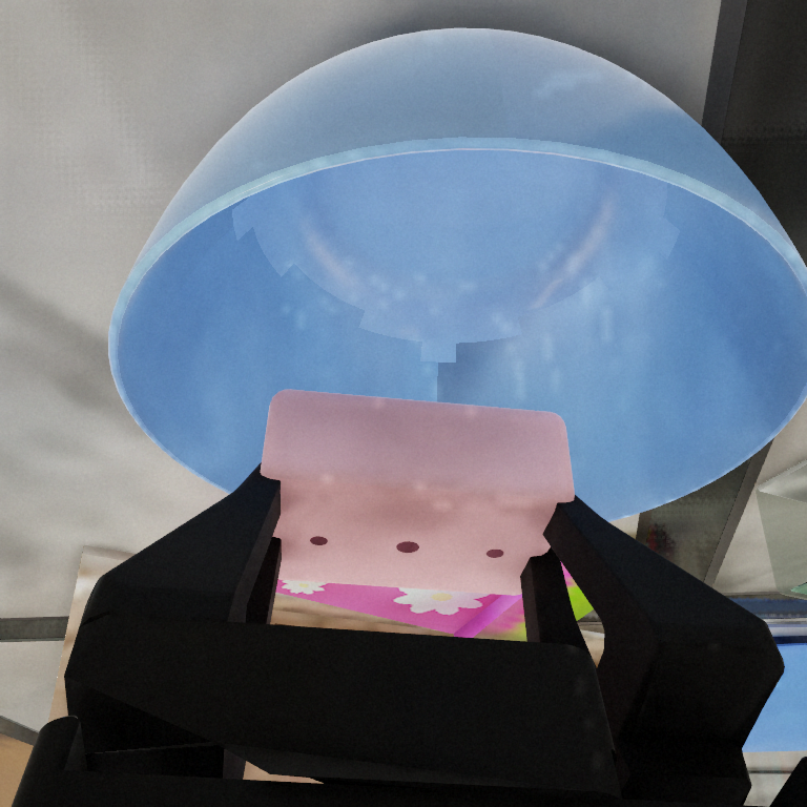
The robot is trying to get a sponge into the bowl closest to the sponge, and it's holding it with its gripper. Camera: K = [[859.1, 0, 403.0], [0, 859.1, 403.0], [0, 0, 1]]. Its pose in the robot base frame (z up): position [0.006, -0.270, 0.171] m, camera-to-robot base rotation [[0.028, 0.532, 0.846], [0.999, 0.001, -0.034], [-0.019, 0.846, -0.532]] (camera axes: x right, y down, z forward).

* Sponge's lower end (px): (408, 453)
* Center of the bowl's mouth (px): (458, 407)
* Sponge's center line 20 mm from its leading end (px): (407, 528)
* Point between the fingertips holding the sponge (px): (407, 475)
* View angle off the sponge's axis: 55.1 degrees
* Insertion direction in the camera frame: [0.02, -0.85, 0.53]
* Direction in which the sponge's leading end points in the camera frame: [0.01, -0.79, 0.62]
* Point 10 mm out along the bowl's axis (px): (459, 447)
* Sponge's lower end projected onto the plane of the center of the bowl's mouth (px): (409, 439)
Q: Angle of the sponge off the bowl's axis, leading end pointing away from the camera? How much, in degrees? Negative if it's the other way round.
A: 6.0
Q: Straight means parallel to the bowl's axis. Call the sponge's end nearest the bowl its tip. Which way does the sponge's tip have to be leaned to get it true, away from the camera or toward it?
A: Toward
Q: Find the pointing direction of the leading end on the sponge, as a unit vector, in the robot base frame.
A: [0.10, -0.01, -0.99]
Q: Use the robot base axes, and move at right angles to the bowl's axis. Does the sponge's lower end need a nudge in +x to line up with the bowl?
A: No
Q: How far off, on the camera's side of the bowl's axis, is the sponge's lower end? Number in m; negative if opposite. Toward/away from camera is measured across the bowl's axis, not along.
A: -0.0141
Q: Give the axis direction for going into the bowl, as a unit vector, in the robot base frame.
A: [0.00, 0.00, -1.00]
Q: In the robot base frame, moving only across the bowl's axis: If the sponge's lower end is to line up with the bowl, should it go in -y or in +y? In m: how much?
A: +y, 0.0111 m
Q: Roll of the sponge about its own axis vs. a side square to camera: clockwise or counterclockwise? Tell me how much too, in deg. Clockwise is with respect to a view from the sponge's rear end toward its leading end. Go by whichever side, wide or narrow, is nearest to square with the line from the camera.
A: Clockwise, 6.8 degrees
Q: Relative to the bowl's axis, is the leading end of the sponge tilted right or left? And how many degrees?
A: Left, 0.4 degrees
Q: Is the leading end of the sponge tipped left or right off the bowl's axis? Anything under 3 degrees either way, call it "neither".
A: neither
